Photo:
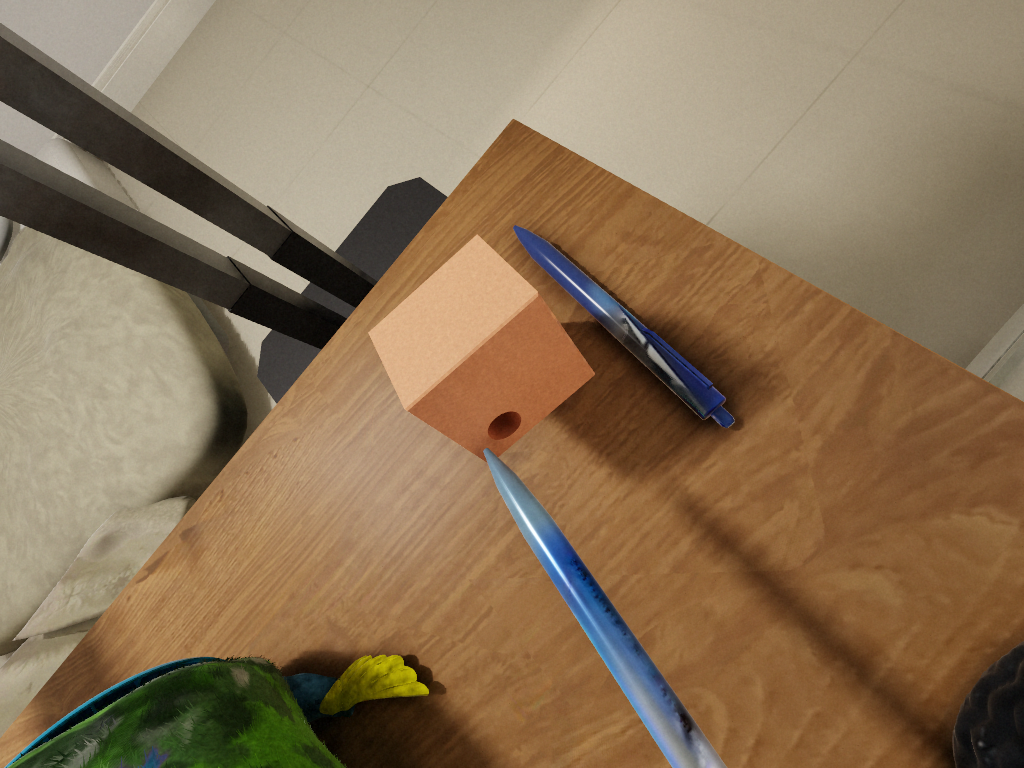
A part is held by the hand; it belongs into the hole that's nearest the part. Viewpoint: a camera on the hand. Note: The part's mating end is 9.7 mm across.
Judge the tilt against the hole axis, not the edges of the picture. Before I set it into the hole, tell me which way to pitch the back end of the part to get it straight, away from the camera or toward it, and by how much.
Toward the camera by 8.4°
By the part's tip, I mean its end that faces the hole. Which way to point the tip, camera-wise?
Away from the camera.
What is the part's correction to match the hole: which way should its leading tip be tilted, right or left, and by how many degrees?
Right, 2.1 degrees
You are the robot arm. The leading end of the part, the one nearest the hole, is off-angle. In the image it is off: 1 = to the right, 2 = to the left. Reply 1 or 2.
2
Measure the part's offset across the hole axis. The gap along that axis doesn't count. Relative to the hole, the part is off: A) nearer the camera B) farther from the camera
B
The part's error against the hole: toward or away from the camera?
Away
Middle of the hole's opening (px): [504, 425]
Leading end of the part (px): [485, 450]
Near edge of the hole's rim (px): [498, 415]
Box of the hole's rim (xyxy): [487, 411, 521, 439]
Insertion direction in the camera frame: [-0.46, -0.60, 0.66]
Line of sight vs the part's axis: 62.3°
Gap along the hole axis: 2.7 mm
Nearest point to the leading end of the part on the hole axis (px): [508, 431]
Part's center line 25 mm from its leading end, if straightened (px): [522, 510]
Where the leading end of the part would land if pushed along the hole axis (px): [482, 444]
